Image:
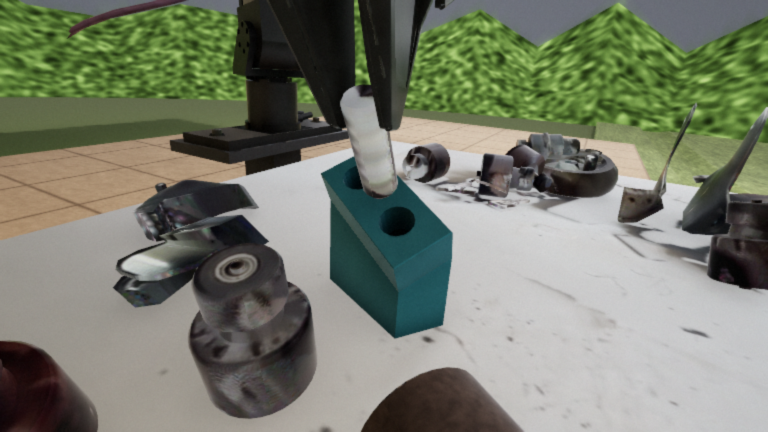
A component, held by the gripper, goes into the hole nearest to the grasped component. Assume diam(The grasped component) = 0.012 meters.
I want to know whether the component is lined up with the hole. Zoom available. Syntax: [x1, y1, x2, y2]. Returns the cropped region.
[270, 90, 460, 280]
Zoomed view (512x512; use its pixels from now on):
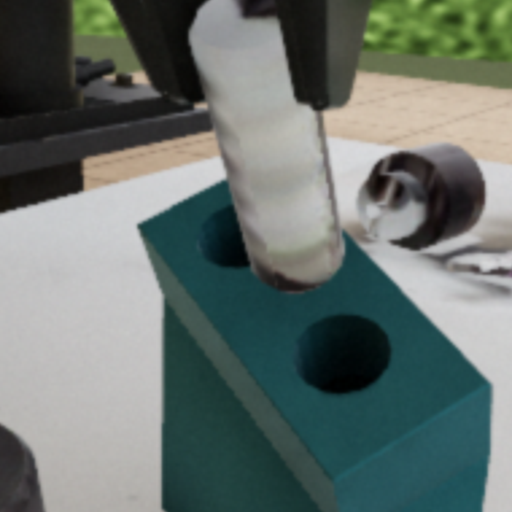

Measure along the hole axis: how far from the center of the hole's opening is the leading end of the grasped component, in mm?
18.5 mm

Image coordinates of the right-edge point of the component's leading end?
[345, 252]

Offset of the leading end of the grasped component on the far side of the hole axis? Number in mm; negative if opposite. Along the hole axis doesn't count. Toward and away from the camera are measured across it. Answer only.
1.7

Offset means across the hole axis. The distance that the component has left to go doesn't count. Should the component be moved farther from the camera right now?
No

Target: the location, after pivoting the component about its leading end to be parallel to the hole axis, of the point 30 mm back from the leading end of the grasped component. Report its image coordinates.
[261, 73]

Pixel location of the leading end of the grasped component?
[299, 261]

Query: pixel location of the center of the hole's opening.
[341, 352]

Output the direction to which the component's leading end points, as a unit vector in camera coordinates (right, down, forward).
[0.14, 0.59, 0.80]

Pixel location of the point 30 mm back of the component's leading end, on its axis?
[258, 76]

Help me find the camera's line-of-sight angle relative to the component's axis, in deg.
42°

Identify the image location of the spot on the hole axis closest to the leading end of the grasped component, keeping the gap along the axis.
[327, 266]

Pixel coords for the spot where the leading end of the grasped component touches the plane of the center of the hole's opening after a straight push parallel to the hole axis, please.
[316, 347]

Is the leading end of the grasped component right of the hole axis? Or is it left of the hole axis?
Left

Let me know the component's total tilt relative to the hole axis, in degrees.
1°
